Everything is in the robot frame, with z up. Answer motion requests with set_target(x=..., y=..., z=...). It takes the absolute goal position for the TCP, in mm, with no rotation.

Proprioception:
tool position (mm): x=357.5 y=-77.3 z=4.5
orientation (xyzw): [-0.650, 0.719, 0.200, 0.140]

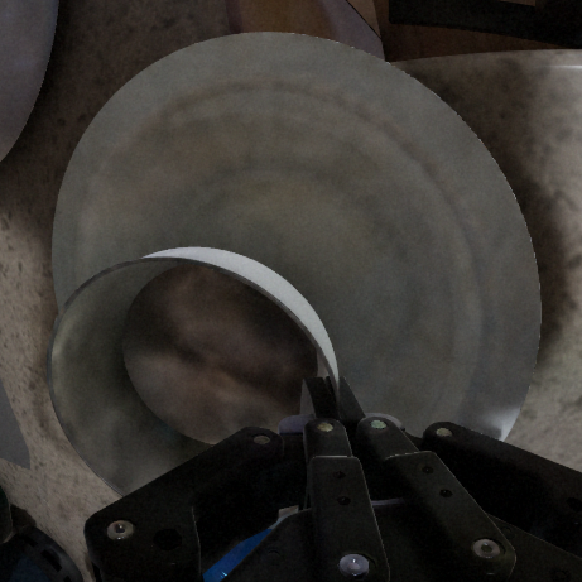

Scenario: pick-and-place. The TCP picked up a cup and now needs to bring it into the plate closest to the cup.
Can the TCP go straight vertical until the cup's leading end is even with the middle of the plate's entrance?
set_target(x=357.5, y=-77.3, z=-7.1)
